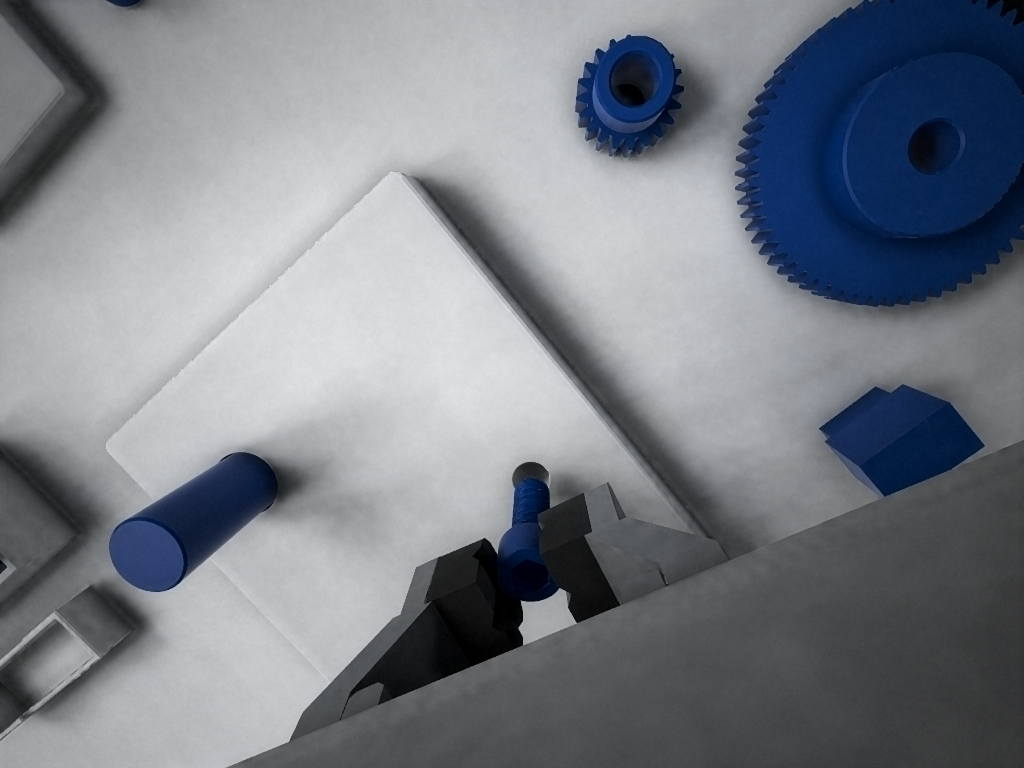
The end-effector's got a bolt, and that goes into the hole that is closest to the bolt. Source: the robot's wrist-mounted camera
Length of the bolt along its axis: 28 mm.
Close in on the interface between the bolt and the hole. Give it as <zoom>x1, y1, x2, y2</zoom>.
<zoom>460, 400, 640, 580</zoom>
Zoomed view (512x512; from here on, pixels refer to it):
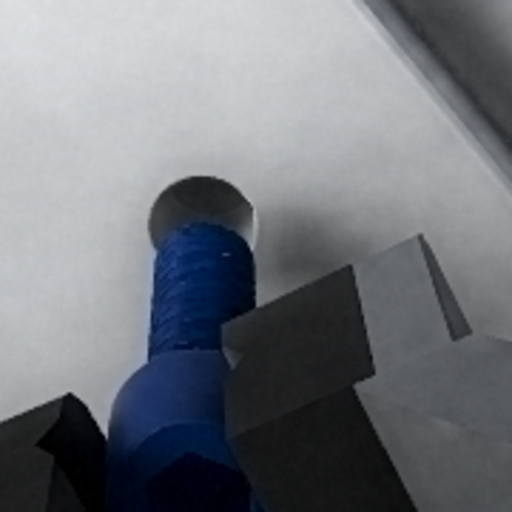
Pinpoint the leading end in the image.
(204, 261)
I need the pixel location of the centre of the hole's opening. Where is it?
(202, 227)
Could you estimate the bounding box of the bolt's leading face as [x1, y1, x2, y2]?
[155, 218, 254, 303]
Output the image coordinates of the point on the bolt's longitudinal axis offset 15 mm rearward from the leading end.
(201, 375)
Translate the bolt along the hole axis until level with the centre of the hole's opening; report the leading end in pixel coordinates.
(209, 227)
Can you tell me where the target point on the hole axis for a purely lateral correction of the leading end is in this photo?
(198, 261)
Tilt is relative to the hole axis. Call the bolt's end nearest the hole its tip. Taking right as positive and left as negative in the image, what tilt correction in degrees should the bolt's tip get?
3°
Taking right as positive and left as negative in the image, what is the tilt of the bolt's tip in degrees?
-3°
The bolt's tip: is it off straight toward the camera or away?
Toward, by 9°.
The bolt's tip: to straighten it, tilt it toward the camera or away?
Away, by 9°.
